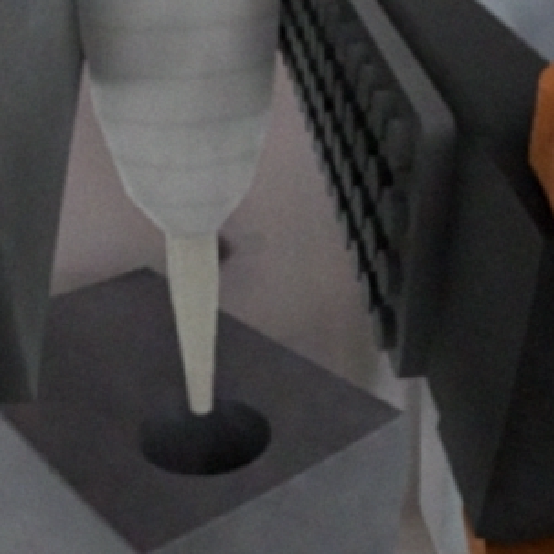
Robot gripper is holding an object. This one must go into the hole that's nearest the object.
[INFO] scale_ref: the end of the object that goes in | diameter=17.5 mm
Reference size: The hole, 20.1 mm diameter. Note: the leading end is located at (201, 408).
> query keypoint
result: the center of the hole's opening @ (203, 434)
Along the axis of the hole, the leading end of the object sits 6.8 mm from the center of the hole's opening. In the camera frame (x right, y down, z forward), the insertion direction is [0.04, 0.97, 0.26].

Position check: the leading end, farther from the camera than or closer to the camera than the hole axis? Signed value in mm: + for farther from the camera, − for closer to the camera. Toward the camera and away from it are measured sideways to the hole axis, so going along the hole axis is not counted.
-3.0
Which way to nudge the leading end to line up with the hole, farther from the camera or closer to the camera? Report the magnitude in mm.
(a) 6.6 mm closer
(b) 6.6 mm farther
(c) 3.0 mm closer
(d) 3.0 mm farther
d
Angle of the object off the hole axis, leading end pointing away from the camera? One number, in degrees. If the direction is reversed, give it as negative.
0
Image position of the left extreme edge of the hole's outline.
(135, 437)
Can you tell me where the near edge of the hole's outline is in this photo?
(206, 476)
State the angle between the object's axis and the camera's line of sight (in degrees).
56°
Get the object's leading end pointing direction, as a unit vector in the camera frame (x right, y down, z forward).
[0.04, 0.97, 0.25]
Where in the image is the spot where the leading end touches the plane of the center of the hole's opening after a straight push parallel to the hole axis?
(203, 446)
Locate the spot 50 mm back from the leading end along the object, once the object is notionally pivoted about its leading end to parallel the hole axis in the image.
(182, 60)
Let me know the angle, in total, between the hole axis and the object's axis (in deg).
0°
